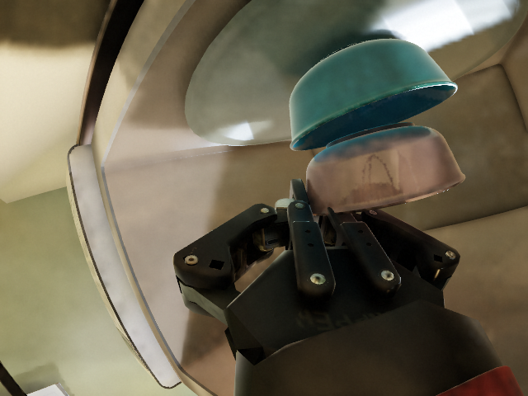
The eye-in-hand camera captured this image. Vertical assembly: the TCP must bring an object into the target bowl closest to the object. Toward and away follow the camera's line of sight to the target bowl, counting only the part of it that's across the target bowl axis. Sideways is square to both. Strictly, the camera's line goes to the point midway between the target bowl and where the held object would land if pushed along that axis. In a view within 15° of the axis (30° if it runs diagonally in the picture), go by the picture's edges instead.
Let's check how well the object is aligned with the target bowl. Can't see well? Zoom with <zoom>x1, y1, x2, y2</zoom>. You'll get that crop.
<zoom>238, 0, 528, 290</zoom>
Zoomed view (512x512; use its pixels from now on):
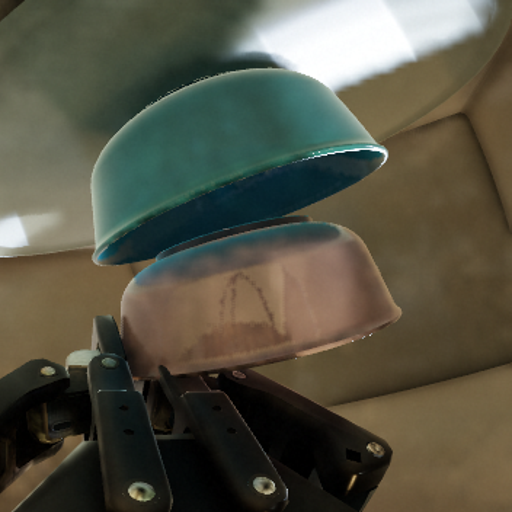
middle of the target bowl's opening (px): (242, 213)
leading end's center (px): (233, 238)
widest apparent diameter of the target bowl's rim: 302 px
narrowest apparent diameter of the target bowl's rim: 50 px
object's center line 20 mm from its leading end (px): (246, 288)
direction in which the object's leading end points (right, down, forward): [-0.24, -0.97, -0.03]
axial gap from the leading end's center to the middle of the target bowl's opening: 6.3 mm
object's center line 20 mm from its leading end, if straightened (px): (250, 286)
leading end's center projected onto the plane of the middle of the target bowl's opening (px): (227, 223)

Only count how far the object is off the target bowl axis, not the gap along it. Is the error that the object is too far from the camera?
Yes

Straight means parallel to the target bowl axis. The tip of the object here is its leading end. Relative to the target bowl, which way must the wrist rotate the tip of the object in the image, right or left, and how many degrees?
Left, 5.1 degrees

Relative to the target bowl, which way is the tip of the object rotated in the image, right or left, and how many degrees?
Right, 5.1 degrees

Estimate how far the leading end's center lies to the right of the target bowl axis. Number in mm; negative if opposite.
-6.9
